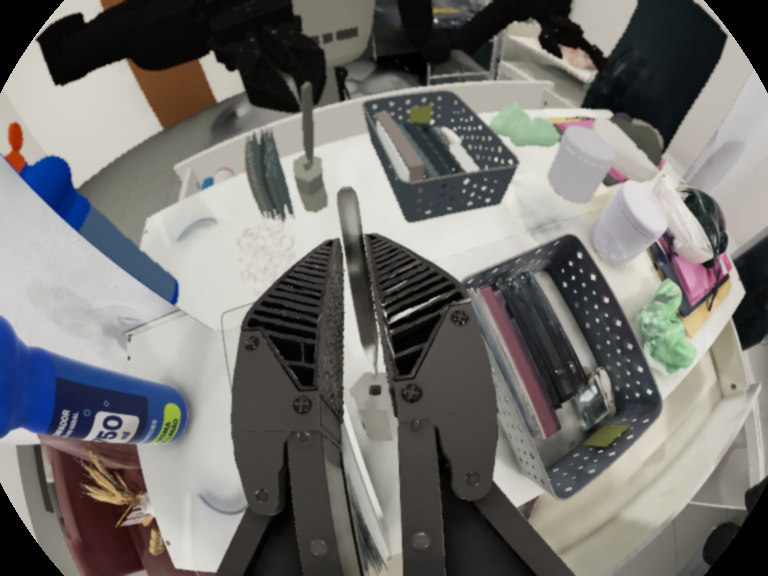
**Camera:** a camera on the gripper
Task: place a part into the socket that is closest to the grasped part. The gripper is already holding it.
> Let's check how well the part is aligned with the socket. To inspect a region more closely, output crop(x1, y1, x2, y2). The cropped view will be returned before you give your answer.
crop(320, 340, 420, 440)
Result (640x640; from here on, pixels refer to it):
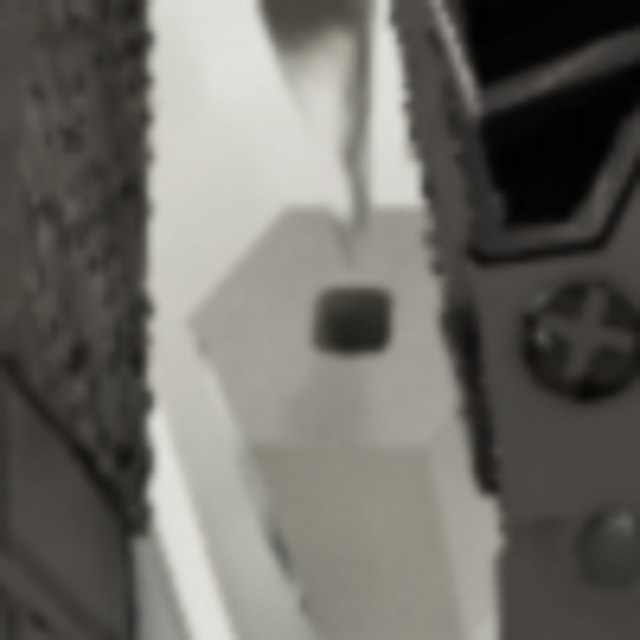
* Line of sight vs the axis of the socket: 35°
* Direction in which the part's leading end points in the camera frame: [0.08, 0.79, 0.61]
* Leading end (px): (359, 244)
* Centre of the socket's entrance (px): (352, 320)
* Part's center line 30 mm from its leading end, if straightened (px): (316, 42)
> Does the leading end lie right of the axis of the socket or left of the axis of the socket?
Right
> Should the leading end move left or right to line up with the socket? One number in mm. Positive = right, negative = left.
-2
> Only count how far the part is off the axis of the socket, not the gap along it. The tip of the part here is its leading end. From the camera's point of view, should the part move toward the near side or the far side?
Toward the near side.
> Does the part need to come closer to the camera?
Yes.
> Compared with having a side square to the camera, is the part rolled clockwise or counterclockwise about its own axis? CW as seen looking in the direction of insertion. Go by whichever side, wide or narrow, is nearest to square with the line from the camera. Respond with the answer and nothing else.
Clockwise
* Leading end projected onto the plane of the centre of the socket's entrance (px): (370, 297)
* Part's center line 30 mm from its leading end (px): (324, 48)
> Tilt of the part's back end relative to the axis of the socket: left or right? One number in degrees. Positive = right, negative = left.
+1
